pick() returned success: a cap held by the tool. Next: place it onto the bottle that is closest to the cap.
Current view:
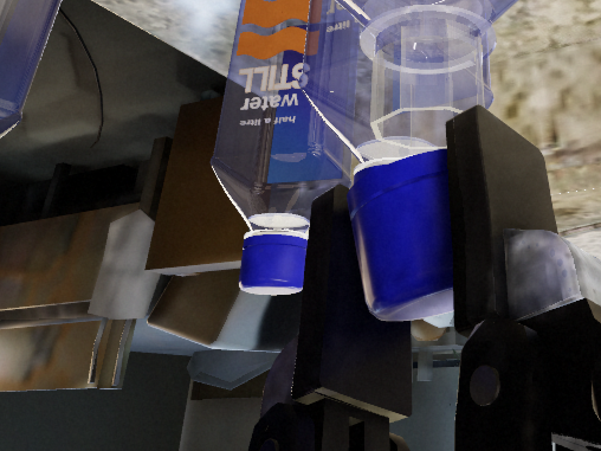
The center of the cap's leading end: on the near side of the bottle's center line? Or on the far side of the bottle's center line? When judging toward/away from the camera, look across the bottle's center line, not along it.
near side
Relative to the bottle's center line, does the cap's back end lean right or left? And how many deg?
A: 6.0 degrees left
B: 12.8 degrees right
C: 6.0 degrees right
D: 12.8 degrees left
B
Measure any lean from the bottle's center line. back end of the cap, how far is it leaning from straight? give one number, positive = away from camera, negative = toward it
-1.9°
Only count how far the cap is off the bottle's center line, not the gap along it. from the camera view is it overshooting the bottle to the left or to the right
to the left
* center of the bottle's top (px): (429, 129)
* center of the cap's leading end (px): (425, 181)
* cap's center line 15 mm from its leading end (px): (443, 258)
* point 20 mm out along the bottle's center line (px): (429, 224)
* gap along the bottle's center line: 12.9 mm
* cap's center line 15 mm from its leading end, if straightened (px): (426, 261)
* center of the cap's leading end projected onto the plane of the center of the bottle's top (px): (425, 120)
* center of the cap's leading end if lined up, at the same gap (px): (429, 188)
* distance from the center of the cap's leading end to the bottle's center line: 5.2 mm
